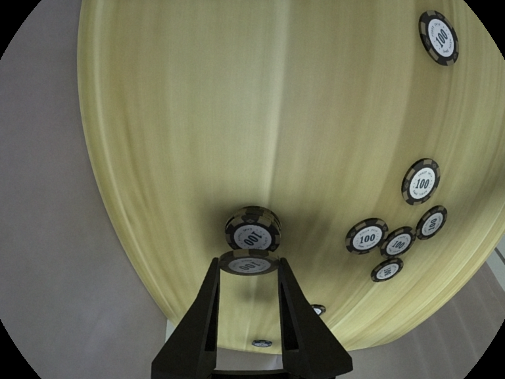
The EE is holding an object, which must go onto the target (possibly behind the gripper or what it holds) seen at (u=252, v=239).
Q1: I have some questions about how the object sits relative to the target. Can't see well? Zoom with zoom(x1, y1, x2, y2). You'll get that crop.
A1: zoom(220, 210, 330, 320)
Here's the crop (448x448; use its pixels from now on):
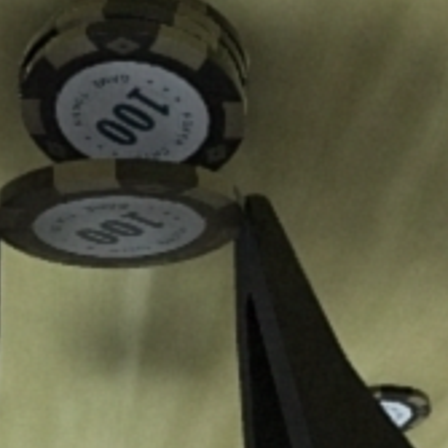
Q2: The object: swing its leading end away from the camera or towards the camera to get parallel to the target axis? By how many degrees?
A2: Away, 15 degrees
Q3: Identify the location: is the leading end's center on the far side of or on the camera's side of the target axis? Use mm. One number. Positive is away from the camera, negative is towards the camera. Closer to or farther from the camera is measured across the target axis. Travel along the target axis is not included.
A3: 2
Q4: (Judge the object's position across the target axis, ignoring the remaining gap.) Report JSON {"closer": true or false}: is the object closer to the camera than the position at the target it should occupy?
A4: {"closer": false}
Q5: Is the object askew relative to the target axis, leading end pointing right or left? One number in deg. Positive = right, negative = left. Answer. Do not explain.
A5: -9
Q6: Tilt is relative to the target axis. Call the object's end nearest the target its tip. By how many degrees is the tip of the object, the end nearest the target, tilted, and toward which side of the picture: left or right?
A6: 9° to the left
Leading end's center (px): (118, 211)
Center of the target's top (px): (131, 120)
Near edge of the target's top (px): (145, 32)
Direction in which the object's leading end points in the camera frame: [-0.02, -0.72, 0.69]
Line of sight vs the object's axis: 68 degrees
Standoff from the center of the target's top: 19 mm
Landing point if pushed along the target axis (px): (131, 126)
